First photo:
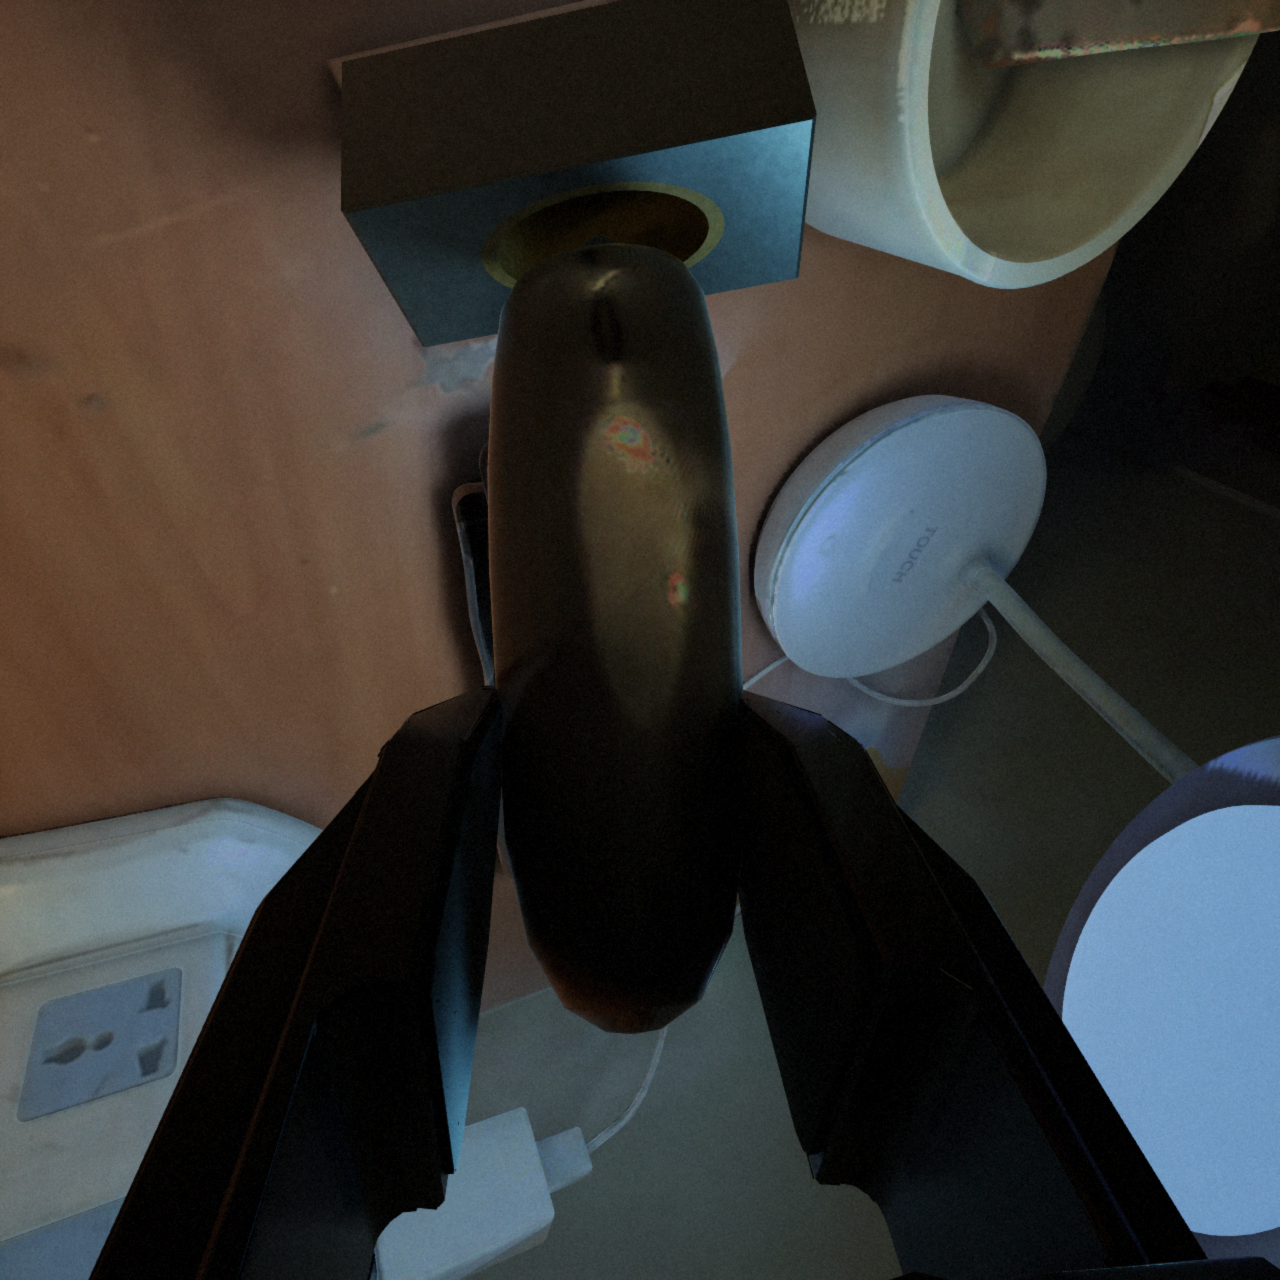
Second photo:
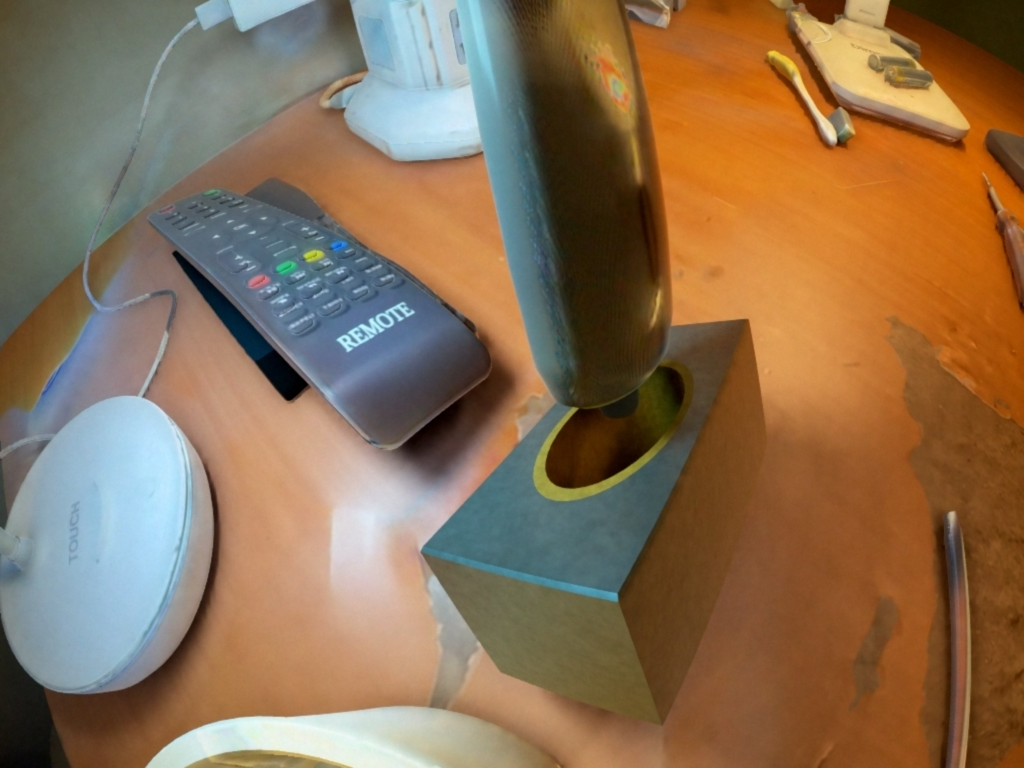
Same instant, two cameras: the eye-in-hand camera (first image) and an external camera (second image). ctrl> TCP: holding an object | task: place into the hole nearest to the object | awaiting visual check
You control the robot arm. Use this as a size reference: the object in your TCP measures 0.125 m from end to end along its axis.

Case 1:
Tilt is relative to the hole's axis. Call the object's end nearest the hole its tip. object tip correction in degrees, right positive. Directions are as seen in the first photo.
-3

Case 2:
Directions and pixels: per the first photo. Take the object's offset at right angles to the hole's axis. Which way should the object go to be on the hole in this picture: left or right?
right

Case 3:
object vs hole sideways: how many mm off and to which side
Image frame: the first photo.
0.7 mm, left

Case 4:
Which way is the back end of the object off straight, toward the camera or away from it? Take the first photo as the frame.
Toward the camera, by 9°.

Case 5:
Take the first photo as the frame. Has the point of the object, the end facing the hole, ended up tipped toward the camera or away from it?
Away from it

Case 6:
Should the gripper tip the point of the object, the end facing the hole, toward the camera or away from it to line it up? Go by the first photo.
Toward the camera
